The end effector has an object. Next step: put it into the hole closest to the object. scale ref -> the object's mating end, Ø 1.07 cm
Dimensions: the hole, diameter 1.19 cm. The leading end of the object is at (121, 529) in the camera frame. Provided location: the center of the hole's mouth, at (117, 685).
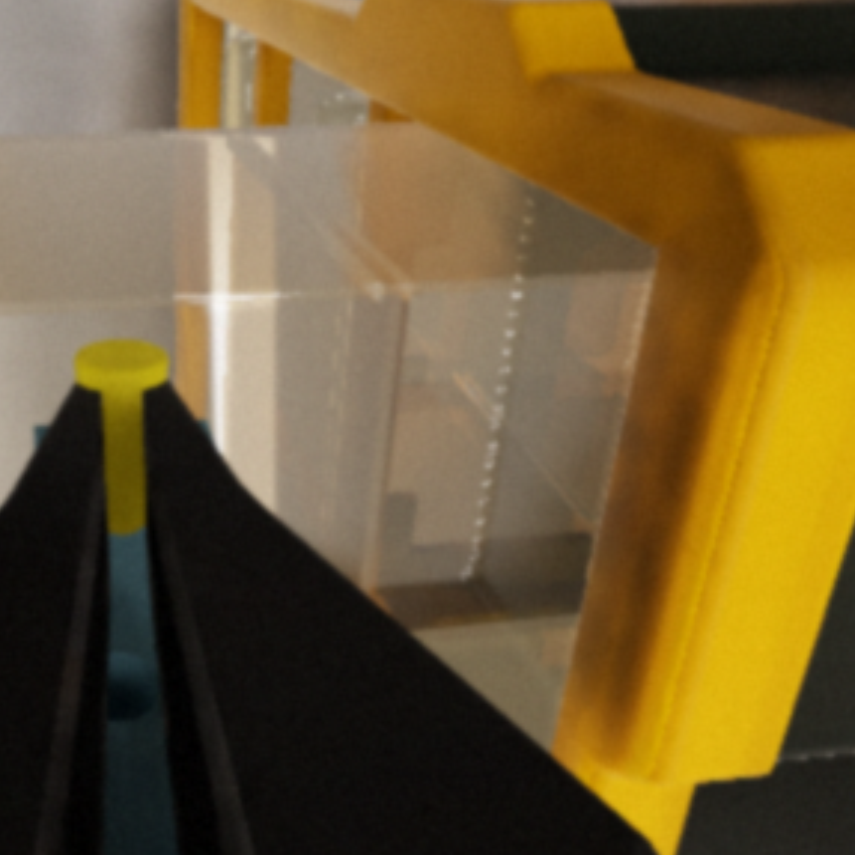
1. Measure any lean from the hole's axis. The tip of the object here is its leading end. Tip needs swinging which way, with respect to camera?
Away from the camera.

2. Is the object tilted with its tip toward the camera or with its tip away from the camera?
It's tilted 6° with its tip toward the camera.

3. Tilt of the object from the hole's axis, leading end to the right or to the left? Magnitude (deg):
right, 1°

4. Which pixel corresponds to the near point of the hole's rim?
(116, 721)

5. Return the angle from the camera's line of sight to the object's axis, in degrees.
58°

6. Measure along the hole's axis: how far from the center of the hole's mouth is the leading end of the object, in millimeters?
25.6 mm

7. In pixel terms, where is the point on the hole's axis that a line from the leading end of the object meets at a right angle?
(121, 531)

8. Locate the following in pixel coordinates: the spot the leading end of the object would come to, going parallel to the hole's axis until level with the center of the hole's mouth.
(117, 682)
